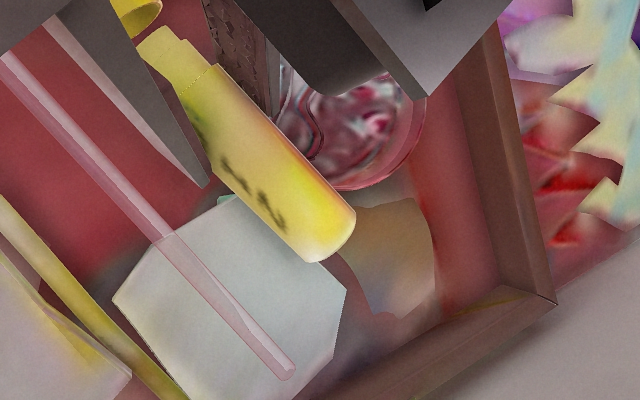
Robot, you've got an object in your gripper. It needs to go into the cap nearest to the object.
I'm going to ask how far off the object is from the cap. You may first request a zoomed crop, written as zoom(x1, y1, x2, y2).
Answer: zoom(0, 0, 380, 380)
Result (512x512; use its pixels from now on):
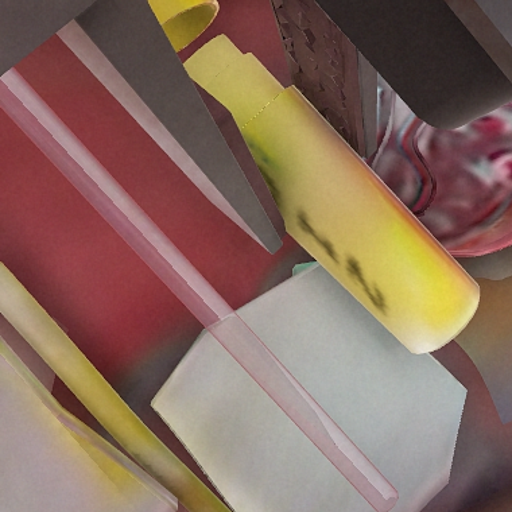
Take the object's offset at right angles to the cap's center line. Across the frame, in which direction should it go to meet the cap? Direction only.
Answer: left
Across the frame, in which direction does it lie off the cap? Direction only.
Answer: right
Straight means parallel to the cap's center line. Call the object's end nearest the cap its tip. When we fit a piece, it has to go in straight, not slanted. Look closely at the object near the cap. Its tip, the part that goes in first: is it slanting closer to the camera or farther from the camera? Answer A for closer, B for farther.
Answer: A
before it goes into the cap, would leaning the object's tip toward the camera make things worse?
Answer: yes
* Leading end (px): (194, 62)
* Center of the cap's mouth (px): (171, 37)
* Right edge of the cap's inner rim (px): (212, 8)
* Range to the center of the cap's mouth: 14.5 cm
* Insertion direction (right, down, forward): [-0.58, -0.77, -0.25]
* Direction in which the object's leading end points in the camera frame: [-0.65, -0.69, -0.32]
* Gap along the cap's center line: 6 mm
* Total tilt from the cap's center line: 7°
